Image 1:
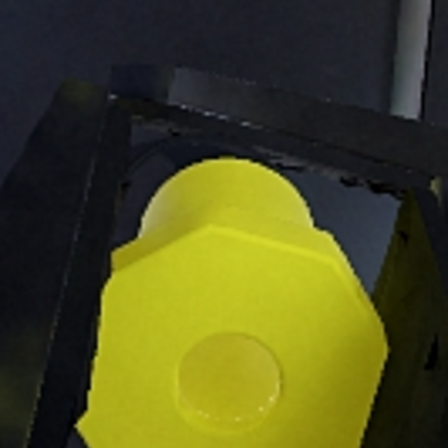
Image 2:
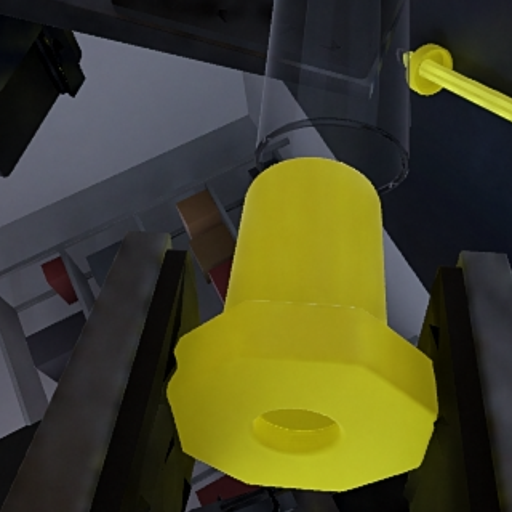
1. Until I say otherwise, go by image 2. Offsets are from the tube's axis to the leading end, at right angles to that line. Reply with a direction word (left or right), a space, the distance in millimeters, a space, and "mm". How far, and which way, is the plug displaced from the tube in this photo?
left 1.9 mm
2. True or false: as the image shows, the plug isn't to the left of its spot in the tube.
False
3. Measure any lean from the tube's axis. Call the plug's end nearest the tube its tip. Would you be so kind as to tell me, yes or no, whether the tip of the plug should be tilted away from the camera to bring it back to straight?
No
